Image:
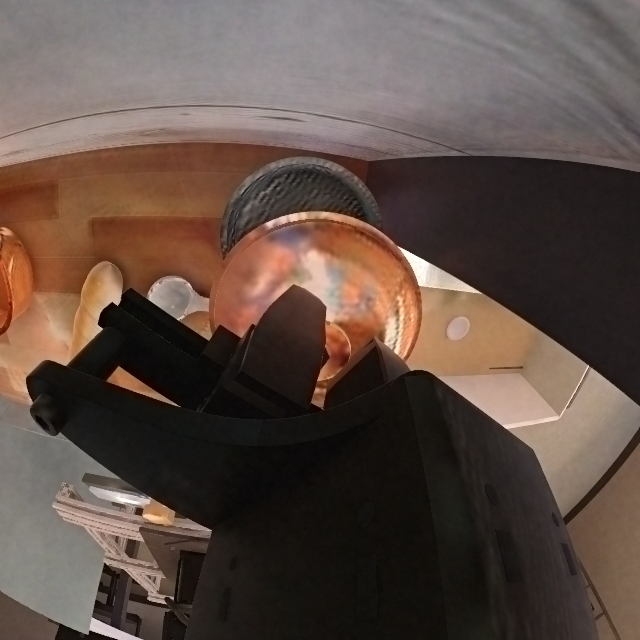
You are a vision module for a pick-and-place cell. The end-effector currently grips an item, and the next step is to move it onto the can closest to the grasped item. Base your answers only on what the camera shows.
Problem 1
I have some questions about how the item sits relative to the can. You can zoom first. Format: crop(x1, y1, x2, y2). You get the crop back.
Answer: crop(140, 70, 520, 450)
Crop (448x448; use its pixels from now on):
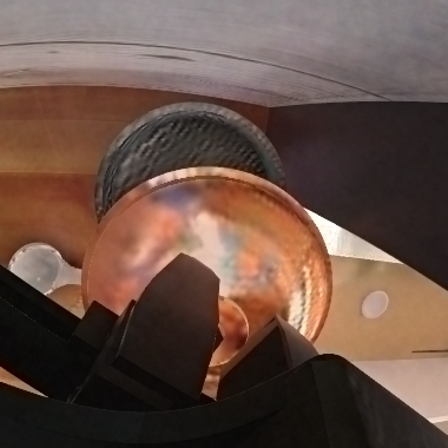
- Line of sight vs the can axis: 13 degrees
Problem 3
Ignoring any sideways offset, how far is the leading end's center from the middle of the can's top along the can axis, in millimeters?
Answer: Unclear when looking along the axis: roughly 9 to 23 mm. A look from the side would help.
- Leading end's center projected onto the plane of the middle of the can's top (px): [202, 276]
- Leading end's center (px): [207, 297]
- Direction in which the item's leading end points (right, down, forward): [-0.03, -0.40, 0.91]
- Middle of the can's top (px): [192, 200]
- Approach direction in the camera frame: [-0.11, -0.45, 0.89]
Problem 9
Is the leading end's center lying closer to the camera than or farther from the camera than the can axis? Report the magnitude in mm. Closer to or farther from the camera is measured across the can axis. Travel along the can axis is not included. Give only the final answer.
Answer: Farther, 28.5 mm
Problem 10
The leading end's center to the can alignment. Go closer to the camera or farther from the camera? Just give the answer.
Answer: Closer
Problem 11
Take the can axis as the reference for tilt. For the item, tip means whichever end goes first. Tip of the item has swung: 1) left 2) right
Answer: 2
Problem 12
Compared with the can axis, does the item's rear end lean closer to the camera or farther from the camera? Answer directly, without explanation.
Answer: Closer
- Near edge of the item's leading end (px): [175, 170]
